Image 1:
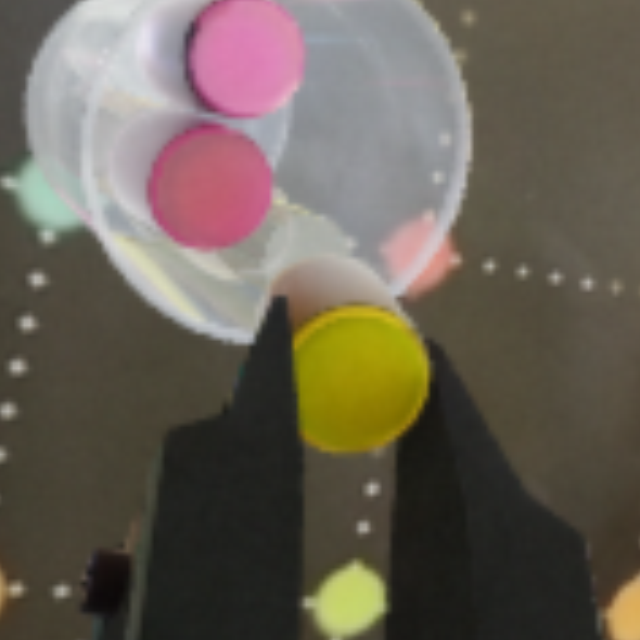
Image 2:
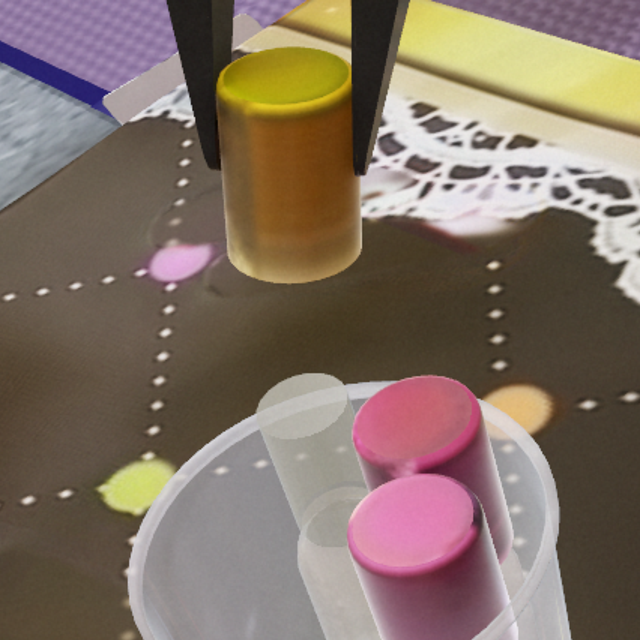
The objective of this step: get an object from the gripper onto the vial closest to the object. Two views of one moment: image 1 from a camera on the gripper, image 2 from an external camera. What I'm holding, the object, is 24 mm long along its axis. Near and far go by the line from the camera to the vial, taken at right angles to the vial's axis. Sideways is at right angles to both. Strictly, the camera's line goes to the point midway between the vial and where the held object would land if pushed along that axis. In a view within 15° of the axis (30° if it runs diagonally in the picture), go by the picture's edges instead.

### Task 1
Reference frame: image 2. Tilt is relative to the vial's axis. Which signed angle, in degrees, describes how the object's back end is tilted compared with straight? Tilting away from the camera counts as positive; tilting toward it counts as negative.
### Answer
+3°
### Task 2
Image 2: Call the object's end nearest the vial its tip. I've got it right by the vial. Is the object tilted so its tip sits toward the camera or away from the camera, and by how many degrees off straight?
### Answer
Tip toward the camera, 3°
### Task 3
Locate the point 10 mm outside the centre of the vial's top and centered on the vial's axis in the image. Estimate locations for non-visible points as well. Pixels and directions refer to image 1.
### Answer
(334,273)
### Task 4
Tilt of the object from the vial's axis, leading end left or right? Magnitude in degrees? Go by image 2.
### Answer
left, 13 degrees
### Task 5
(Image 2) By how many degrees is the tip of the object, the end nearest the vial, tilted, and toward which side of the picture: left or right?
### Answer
13° to the left
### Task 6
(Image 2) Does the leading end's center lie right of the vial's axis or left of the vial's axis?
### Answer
right
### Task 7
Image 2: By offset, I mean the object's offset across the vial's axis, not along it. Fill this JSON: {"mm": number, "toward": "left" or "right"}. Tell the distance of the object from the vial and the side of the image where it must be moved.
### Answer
{"mm": 5.8, "toward": "left"}
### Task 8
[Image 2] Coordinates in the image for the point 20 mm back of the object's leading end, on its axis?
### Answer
(287,103)
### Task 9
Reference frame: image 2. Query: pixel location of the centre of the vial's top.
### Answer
(301,405)
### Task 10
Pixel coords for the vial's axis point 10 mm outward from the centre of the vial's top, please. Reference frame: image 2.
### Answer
(281,349)
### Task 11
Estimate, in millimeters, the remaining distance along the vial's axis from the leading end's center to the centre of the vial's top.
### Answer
22.1 mm
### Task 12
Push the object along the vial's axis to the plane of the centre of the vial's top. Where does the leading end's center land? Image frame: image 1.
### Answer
(266,288)
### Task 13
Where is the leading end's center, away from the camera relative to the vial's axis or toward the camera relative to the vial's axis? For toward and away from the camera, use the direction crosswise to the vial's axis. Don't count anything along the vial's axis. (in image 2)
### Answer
away
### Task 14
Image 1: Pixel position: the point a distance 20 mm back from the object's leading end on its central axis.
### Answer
(350,371)
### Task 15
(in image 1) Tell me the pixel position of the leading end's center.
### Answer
(325,322)
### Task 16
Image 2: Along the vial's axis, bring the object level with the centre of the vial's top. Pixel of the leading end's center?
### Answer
(338,375)
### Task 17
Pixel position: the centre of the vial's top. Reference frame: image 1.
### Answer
(307,260)
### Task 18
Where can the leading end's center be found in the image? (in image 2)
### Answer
(294,247)
